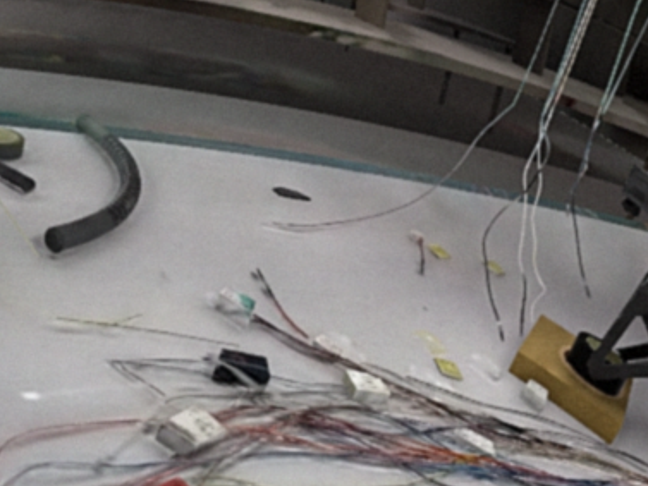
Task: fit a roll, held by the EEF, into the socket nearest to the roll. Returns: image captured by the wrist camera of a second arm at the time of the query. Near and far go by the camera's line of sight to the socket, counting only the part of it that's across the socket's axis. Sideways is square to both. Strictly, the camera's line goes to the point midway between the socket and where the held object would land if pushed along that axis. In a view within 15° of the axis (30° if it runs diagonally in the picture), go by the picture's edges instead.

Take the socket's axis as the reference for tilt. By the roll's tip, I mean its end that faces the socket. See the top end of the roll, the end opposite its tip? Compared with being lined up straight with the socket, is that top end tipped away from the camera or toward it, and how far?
Away from the camera, 5 degrees.
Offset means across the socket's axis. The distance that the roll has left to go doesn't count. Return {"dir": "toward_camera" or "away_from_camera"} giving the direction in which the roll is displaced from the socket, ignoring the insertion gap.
{"dir": "toward_camera"}
